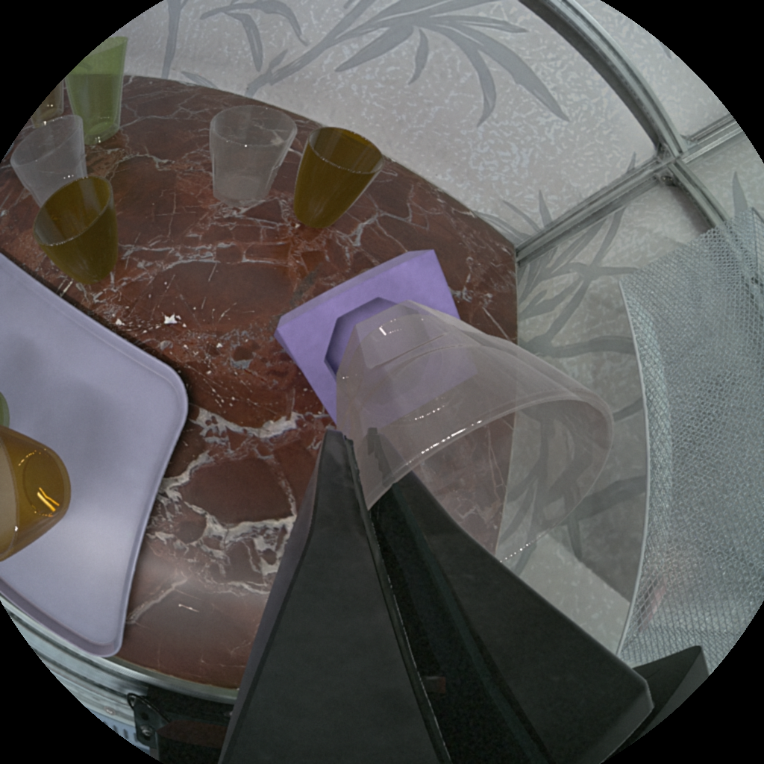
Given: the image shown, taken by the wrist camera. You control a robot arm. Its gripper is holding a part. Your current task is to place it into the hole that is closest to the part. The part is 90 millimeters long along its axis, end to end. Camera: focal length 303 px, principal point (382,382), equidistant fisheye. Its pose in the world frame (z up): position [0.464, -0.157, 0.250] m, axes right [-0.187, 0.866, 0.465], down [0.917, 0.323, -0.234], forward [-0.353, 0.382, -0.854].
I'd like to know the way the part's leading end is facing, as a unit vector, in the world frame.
[-0.72, -0.04, -0.70]
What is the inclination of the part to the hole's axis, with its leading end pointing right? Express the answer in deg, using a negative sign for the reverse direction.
2
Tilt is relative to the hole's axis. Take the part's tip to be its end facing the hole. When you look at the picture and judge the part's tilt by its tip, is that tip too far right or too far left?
The tip is too far right.
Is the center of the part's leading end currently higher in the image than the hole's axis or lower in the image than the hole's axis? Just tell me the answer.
higher
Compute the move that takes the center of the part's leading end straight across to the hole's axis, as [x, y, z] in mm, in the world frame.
[6.6, 7.0, -5.0]
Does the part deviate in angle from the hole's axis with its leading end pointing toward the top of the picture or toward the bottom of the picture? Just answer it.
up
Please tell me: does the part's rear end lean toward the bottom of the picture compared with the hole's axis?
yes
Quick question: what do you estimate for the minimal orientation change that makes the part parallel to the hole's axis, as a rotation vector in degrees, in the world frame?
[2, -9, -1]
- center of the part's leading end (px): (404,365)
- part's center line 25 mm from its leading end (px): (421,392)
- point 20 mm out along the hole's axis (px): (389,363)
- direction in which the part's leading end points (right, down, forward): [-0.23, -0.51, 0.83]
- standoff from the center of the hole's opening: 54.9 mm
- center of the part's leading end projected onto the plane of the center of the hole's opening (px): (376,338)
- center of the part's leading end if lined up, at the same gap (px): (409,384)
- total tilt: 9°
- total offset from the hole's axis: 10.9 mm
